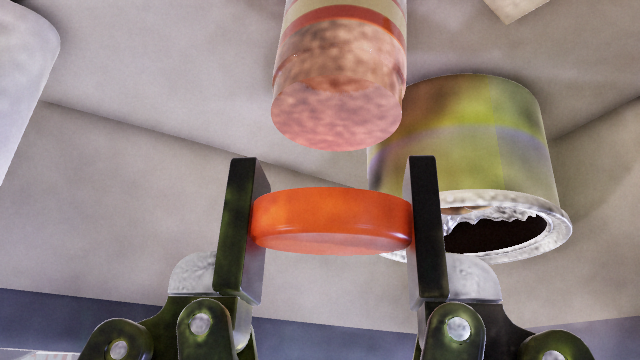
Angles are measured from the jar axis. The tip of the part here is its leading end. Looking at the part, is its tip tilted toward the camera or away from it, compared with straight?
toward
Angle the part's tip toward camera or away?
away
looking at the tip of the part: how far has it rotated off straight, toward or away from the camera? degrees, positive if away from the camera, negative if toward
-9°
